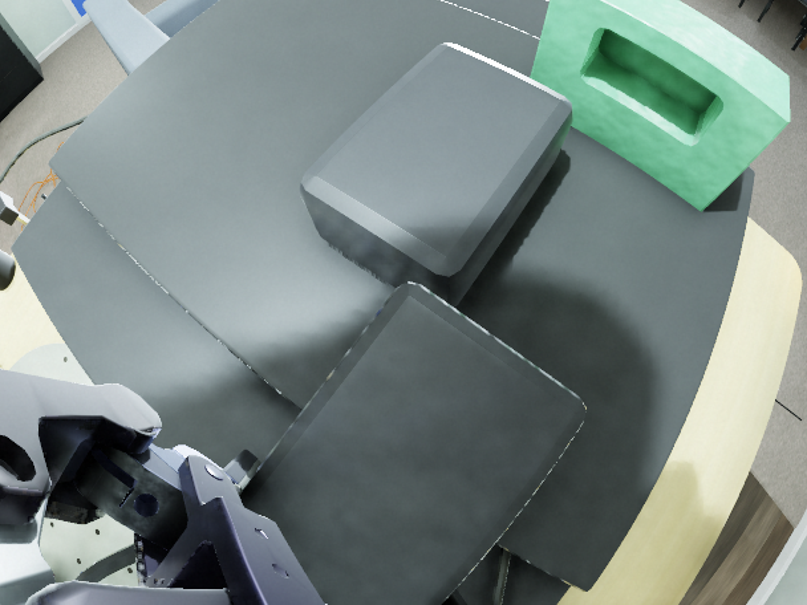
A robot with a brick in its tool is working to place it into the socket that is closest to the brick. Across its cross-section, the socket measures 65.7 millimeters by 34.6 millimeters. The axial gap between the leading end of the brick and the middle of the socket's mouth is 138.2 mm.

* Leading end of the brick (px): (495, 346)
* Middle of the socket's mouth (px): (649, 87)
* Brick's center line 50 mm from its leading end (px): (395, 480)
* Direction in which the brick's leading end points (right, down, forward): [0.60, -0.78, 0.16]
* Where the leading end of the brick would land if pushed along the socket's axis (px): (639, 95)
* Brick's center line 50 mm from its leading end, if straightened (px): (396, 484)
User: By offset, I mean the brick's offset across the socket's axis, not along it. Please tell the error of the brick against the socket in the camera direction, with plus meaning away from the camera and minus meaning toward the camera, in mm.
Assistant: +7.1 mm
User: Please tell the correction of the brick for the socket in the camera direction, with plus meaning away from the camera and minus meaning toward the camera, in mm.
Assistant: -7.1 mm
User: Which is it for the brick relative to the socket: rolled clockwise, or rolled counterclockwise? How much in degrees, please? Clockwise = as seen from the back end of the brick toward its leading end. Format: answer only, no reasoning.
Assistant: Clockwise, 1°
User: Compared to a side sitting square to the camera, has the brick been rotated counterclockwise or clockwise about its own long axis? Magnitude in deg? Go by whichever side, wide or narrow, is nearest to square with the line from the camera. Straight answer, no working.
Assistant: Clockwise, 3°
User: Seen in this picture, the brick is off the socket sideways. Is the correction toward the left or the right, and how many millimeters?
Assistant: Toward the right, 3.1 mm
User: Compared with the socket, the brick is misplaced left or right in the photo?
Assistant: Left
